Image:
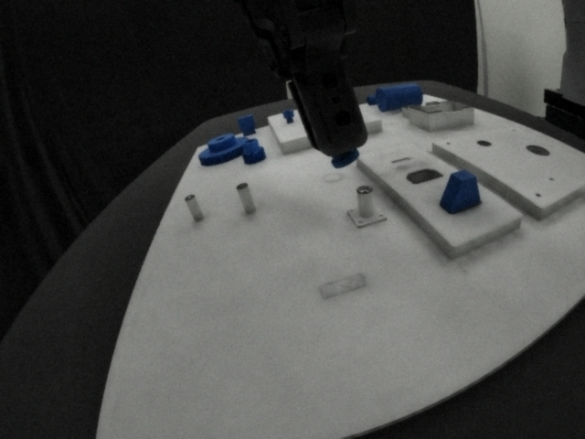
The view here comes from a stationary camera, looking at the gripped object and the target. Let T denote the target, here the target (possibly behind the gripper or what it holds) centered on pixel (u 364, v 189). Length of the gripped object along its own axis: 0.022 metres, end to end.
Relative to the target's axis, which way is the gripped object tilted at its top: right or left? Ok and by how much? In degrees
Left, 20.9°
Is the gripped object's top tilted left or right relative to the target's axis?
Left
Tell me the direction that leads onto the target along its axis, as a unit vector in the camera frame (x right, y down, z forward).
[0.22, 0.81, 0.54]
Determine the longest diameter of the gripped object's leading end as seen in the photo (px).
29 px
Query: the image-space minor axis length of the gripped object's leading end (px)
9 px
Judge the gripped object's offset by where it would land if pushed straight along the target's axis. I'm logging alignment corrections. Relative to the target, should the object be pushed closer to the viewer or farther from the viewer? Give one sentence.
It should be pushed farther from the viewer.
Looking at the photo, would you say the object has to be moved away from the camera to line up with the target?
Yes
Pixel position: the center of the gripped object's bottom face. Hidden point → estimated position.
(346, 160)
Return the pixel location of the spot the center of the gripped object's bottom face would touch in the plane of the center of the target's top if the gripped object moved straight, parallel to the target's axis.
(351, 192)
